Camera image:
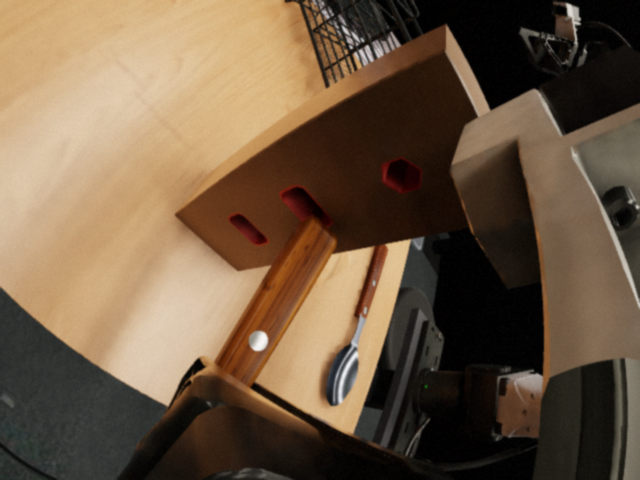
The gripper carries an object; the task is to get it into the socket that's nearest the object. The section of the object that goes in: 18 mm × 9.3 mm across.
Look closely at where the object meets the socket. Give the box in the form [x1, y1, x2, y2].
[220, 180, 440, 400]
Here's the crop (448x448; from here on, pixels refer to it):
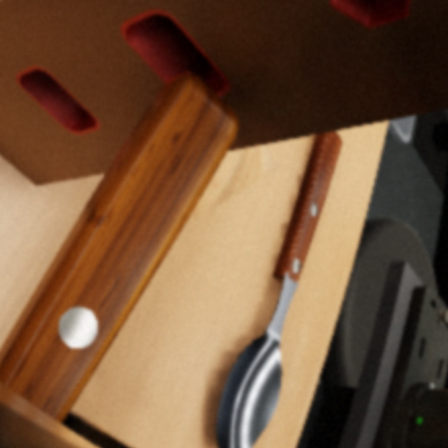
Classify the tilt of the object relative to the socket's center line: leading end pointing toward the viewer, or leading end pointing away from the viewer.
Toward
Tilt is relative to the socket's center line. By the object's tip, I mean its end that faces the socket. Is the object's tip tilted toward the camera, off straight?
Yes.
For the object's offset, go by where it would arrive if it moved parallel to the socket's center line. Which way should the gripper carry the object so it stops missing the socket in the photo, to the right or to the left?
It should carry it to the left.
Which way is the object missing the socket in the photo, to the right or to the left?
It's missing it to the right.
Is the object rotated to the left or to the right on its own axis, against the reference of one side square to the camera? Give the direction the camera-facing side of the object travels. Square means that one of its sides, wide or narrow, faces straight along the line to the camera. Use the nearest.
Right
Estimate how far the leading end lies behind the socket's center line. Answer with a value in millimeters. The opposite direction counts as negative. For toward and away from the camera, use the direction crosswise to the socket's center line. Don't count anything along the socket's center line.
1.9
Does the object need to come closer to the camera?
Yes.
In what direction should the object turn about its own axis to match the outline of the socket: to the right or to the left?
Right
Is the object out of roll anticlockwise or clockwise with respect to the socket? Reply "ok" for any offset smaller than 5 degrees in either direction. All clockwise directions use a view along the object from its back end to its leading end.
Anticlockwise
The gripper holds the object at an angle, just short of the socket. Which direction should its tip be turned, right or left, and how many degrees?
Left, 4 degrees
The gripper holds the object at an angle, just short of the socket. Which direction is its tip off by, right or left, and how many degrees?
Right, 4 degrees
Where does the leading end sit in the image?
(209,93)
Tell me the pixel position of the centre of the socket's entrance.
(175,58)
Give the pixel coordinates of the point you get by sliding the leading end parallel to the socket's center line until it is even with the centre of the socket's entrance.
(214,85)
